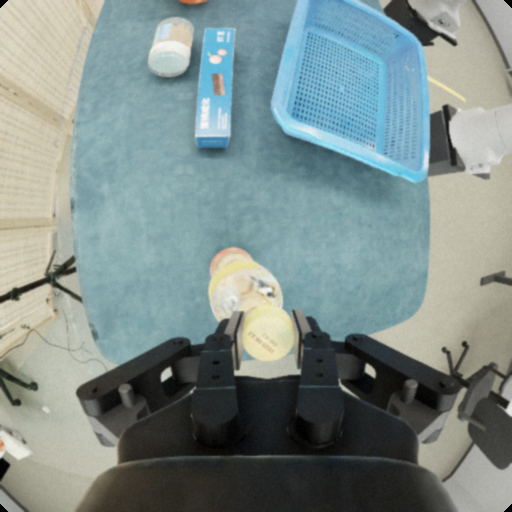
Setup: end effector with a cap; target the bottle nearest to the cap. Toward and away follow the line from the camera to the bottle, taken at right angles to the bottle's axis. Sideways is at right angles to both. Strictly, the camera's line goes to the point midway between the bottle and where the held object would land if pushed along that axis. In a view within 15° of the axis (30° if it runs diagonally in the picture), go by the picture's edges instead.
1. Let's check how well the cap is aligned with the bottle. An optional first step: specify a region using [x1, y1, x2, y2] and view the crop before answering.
[220, 290, 320, 390]
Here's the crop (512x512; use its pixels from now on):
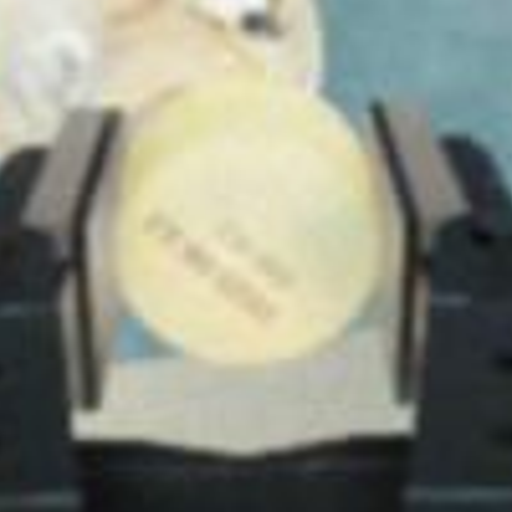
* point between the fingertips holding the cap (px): [245, 198]
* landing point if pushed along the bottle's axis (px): [207, 122]
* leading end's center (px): [246, 194]
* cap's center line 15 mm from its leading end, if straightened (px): [275, 247]
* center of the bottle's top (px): [185, 157]
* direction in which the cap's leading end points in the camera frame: [0.04, -0.15, 0.99]

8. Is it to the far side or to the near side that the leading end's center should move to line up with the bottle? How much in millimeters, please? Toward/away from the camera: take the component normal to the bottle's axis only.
far side, 3 mm
